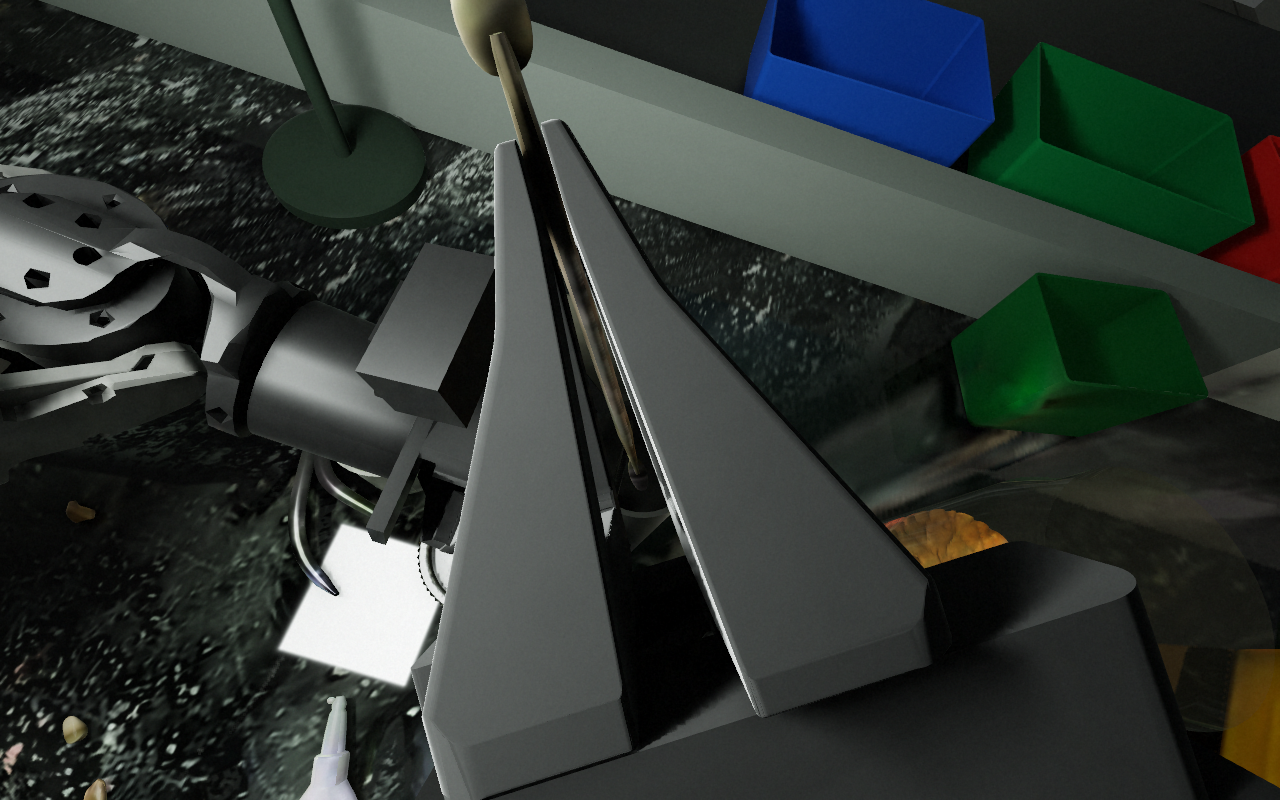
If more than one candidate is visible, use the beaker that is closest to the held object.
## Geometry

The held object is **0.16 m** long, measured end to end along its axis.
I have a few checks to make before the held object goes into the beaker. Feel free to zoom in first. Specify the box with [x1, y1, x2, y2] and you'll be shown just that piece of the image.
[470, 360, 790, 680]
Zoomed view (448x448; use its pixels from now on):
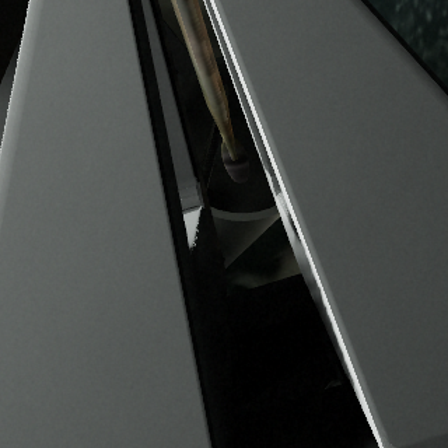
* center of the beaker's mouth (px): x=239, y=134
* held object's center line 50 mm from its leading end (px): x=212, y=88
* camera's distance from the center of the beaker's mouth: 20.5 cm
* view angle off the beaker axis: 19°
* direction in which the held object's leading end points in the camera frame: [0.13, 0.53, 0.84]
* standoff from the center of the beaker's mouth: 0 mm
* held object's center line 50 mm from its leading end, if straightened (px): x=285, y=126
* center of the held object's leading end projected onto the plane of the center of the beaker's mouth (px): x=242, y=183
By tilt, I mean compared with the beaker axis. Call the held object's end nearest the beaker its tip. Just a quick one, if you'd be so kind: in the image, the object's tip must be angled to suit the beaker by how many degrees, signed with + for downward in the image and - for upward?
-10°
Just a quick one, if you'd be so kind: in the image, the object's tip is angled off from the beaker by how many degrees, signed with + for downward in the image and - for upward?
+10°
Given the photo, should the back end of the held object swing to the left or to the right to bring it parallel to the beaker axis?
right
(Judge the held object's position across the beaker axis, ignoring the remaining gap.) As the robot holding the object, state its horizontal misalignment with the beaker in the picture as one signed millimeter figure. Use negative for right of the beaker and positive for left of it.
-1 mm
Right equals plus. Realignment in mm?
-1 mm
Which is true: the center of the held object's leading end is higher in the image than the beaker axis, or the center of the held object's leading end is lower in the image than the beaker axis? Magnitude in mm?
lower, 13 mm
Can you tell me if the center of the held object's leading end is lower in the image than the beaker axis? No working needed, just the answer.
yes
